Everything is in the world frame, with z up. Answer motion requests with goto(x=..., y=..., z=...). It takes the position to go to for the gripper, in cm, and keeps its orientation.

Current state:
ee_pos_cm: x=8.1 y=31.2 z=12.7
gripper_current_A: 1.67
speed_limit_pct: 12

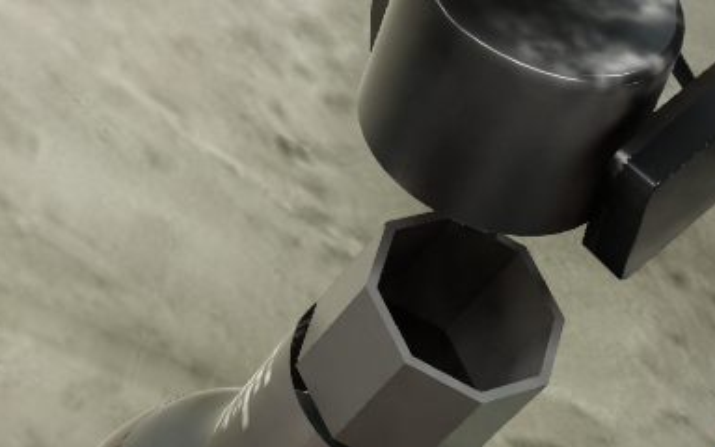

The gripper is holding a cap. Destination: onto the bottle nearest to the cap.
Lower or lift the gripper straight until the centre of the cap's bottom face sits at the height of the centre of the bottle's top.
goto(x=8.1, y=31.2, z=10.8)
